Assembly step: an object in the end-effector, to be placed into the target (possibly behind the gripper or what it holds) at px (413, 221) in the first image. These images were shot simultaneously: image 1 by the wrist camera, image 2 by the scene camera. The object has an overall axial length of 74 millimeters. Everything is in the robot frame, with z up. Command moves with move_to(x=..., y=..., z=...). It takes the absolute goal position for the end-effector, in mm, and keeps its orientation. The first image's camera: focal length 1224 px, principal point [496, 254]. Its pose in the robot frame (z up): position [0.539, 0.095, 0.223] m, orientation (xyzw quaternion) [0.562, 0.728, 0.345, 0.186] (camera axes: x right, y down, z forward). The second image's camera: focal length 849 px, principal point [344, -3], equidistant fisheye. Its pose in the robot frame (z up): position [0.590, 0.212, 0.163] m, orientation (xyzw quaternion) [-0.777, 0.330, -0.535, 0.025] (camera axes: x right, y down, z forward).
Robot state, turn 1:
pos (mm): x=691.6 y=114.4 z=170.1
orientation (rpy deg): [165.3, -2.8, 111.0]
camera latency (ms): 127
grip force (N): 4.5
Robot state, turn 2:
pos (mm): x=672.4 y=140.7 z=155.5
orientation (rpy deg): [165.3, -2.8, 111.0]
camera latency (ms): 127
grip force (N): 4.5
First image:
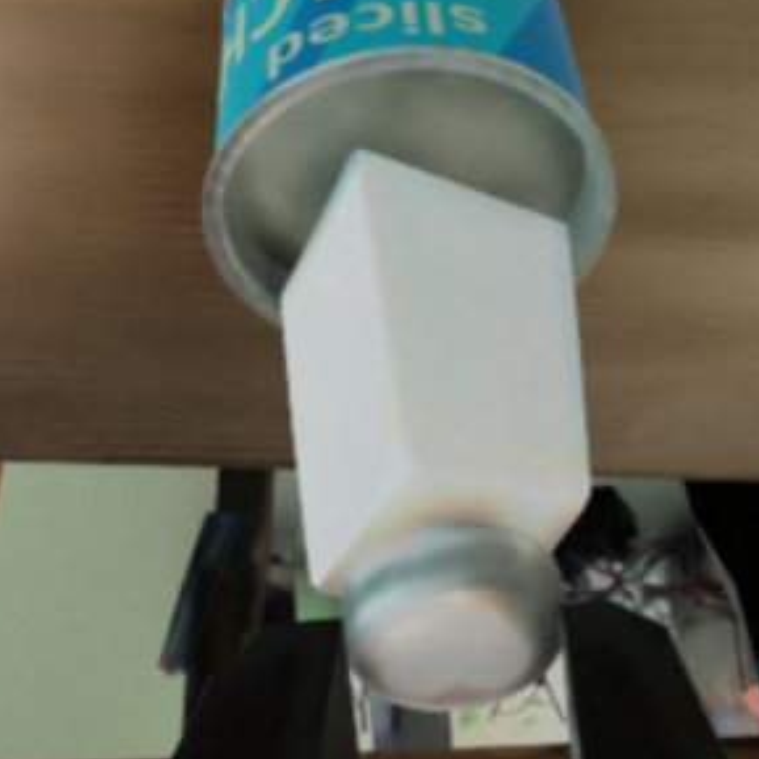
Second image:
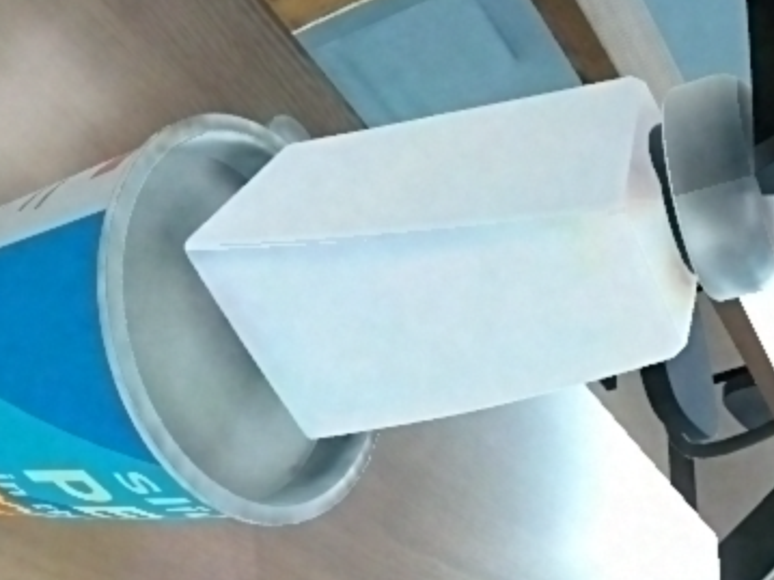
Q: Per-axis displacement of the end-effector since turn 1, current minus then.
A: x=-19.2 y=26.3 z=-14.6
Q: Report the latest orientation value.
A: [165.3, -2.8, 111.0]
